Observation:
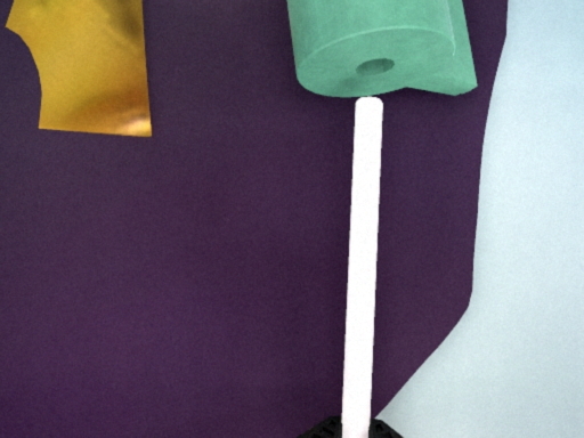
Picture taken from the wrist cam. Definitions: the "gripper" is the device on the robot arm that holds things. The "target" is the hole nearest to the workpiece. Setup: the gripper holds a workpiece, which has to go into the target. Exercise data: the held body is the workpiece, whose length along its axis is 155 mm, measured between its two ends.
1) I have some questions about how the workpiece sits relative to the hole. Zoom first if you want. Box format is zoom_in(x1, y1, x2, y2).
zoom_in(280, 40, 450, 210)
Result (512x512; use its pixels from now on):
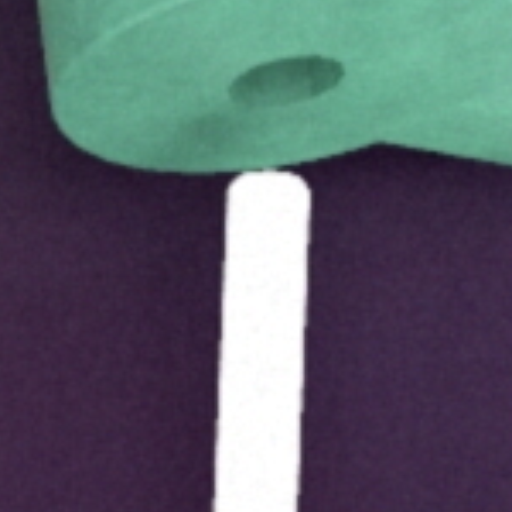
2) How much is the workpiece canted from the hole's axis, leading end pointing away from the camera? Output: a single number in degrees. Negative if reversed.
-3
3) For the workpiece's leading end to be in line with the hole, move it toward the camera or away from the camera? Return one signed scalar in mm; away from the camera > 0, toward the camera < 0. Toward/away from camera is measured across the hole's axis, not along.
-1
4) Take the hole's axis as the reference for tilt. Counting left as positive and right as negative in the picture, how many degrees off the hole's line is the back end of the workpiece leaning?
11°
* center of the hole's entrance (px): [285, 82]
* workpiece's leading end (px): [269, 180]
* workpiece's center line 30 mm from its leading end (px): [257, 462]
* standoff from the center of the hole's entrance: 10 mm
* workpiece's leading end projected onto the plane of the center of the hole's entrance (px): [256, 91]
